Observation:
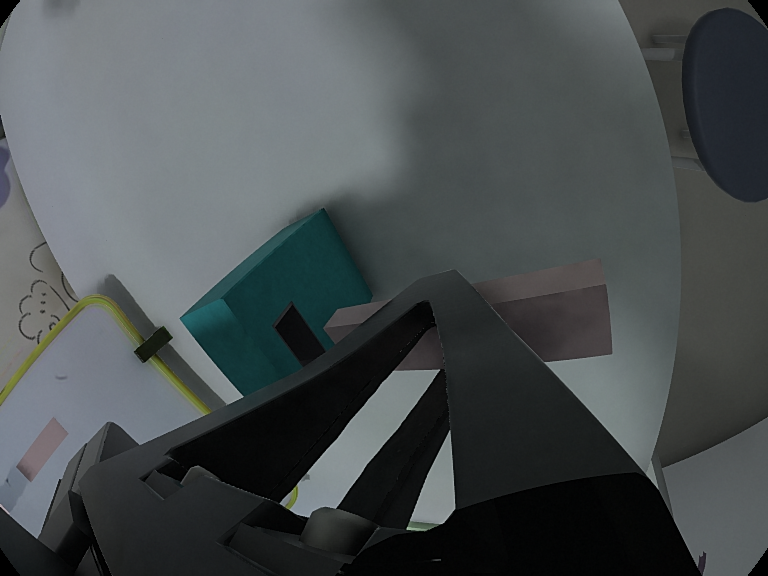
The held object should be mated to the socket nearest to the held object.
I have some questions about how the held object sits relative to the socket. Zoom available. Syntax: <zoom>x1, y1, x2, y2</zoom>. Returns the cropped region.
<zoom>190, 170, 580, 560</zoom>
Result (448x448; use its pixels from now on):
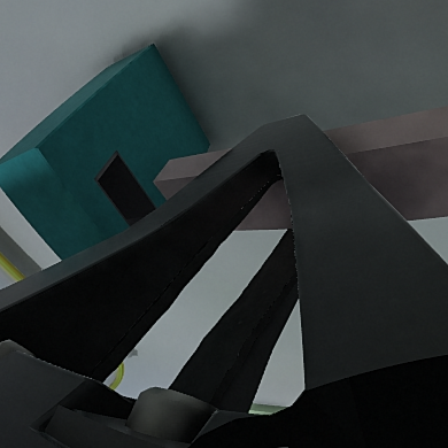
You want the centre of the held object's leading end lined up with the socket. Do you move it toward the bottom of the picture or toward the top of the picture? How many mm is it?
2.6 mm up
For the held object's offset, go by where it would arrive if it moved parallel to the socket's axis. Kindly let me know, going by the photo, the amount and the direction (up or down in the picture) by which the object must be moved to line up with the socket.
Up, 2.6 mm
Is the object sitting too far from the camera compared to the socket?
Yes
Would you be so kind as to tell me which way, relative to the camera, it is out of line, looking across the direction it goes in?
Away from the camera
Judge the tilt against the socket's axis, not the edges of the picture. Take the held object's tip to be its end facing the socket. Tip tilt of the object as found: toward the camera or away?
As found, the tip is tilted 12.9° away from the camera.
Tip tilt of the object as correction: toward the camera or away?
As correction, the tip should be tilted 12.9° toward the camera.
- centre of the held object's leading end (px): [180, 196]
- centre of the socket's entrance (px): [130, 198]
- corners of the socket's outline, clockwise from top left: [117, 154], [158, 213], [144, 242], [97, 180]
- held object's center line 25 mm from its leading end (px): [254, 189]
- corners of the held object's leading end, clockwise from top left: [169, 159], [204, 208], [191, 231], [152, 181]
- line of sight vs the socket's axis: 49.5 deg
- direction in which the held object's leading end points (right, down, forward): [-0.78, 0.17, 0.61]
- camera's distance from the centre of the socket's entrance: 10.5 cm
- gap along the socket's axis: 12.1 mm
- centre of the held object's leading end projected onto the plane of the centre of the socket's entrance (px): [147, 203]
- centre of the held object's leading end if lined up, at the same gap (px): [164, 190]
